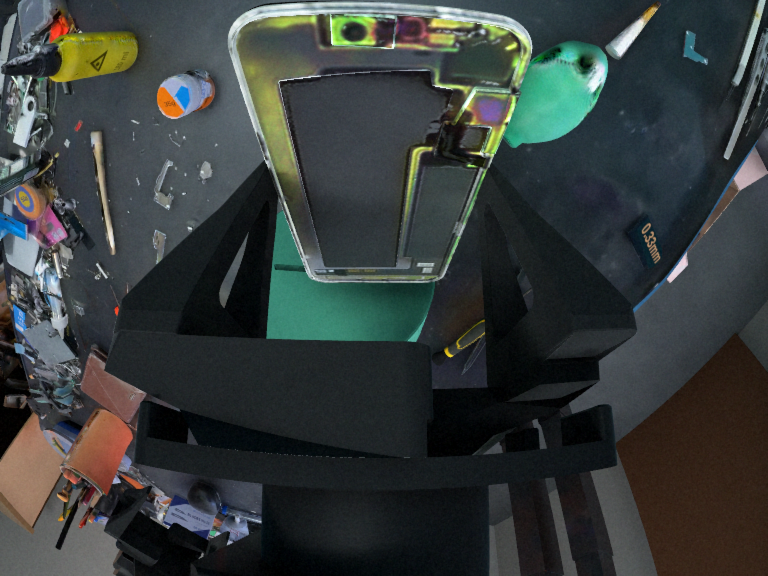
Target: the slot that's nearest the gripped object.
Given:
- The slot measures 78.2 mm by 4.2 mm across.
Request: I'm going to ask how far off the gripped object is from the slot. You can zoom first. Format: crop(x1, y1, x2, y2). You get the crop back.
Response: crop(80, 0, 540, 460)
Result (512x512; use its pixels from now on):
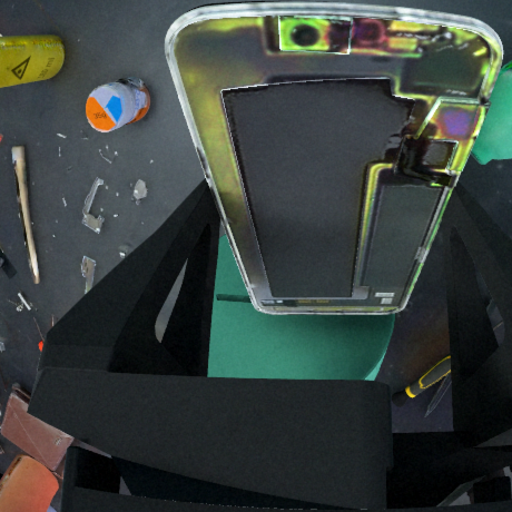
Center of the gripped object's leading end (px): [328, 312]
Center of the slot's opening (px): [284, 301]
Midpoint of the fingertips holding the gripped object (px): [331, 189]
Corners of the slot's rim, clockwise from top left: [216, 293], [355, 303], [354, 310], [215, 300]
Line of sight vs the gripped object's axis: 22 degrees
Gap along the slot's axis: 8.0 mm
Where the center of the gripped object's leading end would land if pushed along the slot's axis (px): [327, 319]
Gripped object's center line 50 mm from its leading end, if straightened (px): [328, 261]
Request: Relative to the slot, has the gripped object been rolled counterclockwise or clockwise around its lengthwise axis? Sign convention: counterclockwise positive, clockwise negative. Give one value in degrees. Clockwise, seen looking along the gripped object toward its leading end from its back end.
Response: 5
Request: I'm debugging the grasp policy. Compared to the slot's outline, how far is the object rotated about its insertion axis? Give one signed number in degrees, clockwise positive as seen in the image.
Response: -5°
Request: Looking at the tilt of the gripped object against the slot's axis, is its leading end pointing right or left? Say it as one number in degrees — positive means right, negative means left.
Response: -1
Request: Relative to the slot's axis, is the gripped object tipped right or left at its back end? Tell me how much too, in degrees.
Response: Right, 1 degree
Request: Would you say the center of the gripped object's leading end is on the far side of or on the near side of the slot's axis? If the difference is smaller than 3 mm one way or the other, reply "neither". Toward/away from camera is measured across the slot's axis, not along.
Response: Near side
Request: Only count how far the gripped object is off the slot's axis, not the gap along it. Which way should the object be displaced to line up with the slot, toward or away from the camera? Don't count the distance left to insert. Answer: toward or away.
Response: away
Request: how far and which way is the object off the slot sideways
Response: 22.8 mm right
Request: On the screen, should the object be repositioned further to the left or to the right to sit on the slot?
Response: It should be repositioned further to the left.
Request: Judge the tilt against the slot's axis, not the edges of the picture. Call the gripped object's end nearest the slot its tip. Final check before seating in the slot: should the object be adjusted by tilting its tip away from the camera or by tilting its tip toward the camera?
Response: It should be adjusted by tilting its tip 4° toward the camera.
